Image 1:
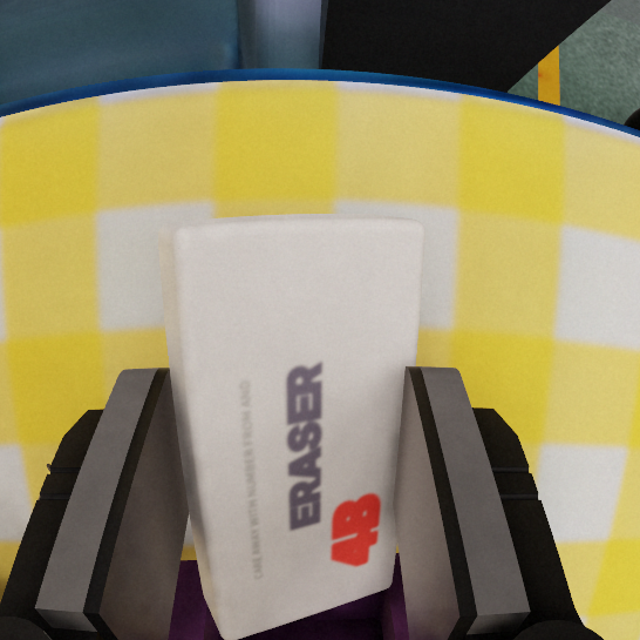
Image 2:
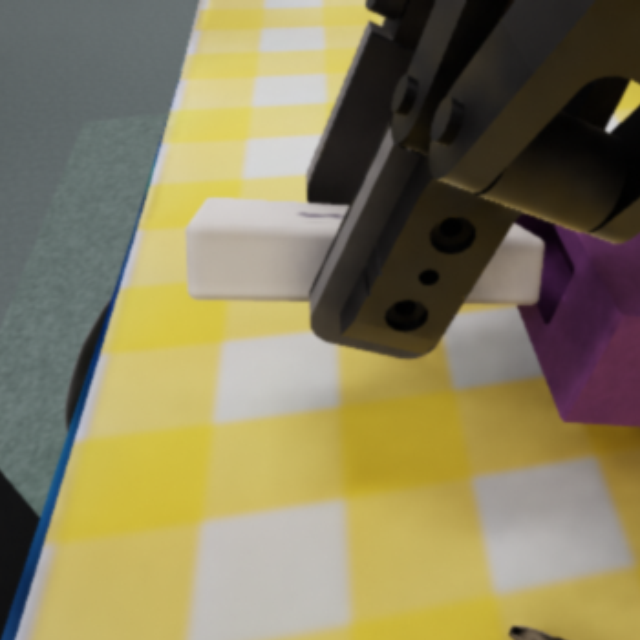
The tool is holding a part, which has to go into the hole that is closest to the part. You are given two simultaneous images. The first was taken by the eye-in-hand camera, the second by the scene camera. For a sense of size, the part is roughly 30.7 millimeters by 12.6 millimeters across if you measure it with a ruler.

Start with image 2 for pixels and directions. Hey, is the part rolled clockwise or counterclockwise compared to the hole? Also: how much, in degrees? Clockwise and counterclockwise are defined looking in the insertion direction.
Counterclockwise, 23 degrees
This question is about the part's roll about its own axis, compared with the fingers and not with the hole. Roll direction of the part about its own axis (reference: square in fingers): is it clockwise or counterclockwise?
Counterclockwise
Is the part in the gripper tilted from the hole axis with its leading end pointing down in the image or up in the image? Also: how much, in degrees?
Up, 7 degrees
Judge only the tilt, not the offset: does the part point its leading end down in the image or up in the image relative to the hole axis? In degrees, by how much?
Up, 7 degrees
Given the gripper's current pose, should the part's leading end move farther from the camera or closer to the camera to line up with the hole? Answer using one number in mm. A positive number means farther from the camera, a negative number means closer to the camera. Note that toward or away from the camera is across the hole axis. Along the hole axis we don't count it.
-1.5
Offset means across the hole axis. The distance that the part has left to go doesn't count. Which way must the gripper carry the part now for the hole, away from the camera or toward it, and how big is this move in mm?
Toward the camera, 1.5 mm.
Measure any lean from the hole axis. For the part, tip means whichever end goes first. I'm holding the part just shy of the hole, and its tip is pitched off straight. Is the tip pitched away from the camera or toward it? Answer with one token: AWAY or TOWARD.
TOWARD
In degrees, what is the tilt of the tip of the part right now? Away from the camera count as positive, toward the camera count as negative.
-6°
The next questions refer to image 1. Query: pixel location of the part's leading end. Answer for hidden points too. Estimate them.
(298, 594)
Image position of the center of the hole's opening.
(298, 615)
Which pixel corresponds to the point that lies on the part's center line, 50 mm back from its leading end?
(293, 290)
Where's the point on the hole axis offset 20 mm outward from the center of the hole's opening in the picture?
(292, 536)
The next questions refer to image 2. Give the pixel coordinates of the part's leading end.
(519, 255)
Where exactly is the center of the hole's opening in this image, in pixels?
(537, 249)
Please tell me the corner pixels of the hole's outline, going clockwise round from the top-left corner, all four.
(529, 178), (576, 269), (546, 328), (506, 233)
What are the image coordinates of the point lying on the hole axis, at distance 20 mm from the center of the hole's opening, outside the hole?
(443, 232)
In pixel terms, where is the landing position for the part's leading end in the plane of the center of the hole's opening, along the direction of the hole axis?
(533, 258)
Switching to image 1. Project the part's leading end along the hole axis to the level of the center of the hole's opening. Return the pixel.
(299, 604)
